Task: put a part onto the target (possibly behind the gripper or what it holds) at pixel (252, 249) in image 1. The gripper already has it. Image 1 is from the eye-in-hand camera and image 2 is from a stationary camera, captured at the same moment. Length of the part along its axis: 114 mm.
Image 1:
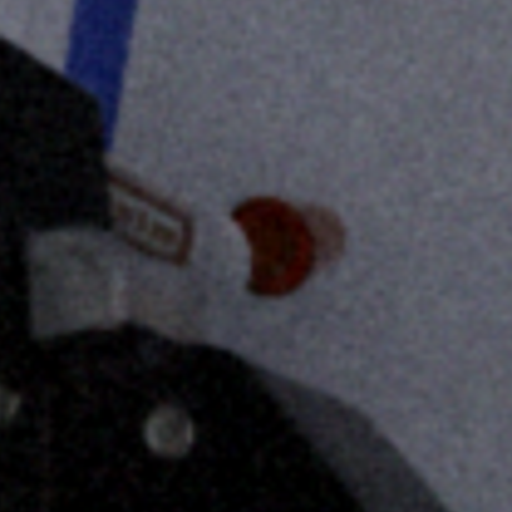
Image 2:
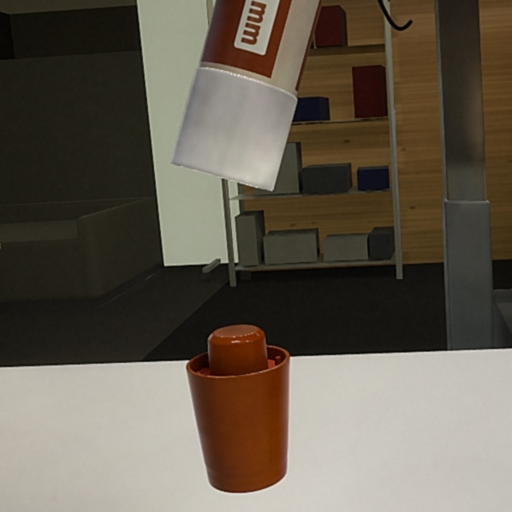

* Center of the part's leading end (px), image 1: (201, 266)
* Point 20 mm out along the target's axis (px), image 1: (202, 259)
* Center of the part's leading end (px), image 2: (221, 177)
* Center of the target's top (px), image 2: (235, 330)
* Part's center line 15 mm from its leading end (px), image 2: (244, 93)
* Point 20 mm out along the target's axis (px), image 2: (226, 222)
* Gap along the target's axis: 28.2 mm
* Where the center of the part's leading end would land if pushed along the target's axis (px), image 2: (235, 337)
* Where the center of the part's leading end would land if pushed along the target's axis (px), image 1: (273, 251)
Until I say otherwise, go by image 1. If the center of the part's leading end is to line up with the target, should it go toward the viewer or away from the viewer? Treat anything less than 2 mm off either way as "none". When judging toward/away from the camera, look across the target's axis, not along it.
Away
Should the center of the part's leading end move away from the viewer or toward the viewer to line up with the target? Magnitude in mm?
4.0 mm away
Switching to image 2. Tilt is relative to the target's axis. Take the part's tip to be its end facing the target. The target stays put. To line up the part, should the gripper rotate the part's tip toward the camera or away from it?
Rotate the tip 3° away from the camera.
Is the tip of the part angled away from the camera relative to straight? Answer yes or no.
no
